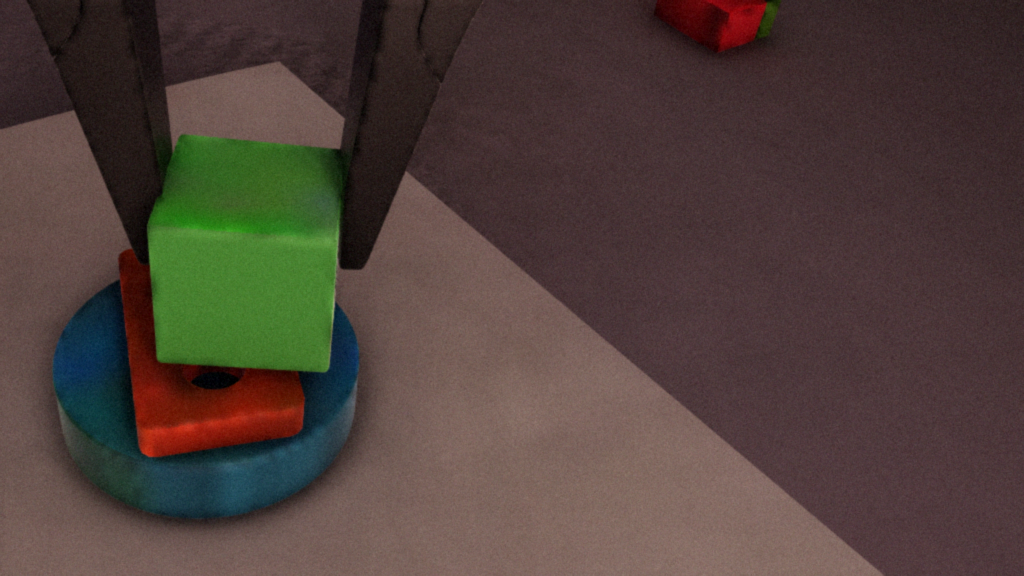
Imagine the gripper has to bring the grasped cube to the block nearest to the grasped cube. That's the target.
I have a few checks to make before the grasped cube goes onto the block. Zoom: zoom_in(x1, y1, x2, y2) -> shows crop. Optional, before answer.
zoom_in(0, 46, 530, 576)
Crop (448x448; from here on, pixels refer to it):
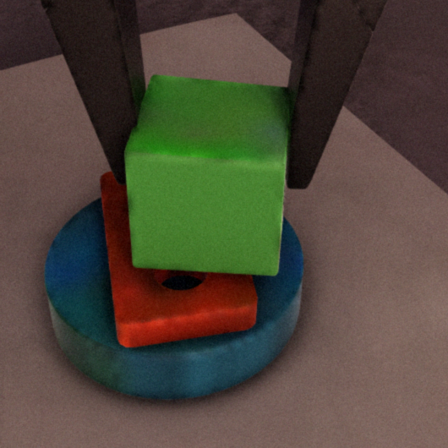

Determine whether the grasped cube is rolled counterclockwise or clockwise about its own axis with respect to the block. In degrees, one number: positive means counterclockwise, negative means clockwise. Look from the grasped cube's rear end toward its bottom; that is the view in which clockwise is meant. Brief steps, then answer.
Across its bottom, its midline runs from [145, 224] to [281, 233]
Matched to the block, that would run from [144, 236] to [280, 222]
So it's rolled about 16° clockwise
=> -16

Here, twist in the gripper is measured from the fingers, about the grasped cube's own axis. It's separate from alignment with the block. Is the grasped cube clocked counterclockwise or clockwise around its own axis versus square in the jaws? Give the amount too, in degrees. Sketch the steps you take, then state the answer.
Across its bottom, its midline runs from [145, 224] to [281, 233]
Square in the fingers, that would run from [144, 228] to [281, 229]
So it's rolled about 5° clockwise
=> 5° clockwise

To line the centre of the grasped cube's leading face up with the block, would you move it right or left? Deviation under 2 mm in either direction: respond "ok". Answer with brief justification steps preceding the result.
Bottom at [214, 228], block at [174, 233]
Gap along the axis ≈ 1.3 mm
Pushed straight on, it lands at [214, 233]
Its miss has a component of 39.5 px right
Scale that way ≈ 5.11 px/mm
Offset = 39.5 / 5.11 = 7.7 mm
=> Left

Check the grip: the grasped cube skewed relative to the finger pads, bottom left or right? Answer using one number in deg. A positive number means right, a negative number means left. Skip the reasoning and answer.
0

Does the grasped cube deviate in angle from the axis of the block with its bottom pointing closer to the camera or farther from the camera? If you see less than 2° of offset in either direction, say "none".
Closer

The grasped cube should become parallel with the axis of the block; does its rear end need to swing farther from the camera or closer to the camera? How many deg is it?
4° closer

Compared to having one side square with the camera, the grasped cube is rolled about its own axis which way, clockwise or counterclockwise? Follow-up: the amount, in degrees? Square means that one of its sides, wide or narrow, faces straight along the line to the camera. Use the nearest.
6° clockwise
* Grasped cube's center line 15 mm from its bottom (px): [214, 169]
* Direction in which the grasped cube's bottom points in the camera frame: [-0.16, 0.79, 0.60]
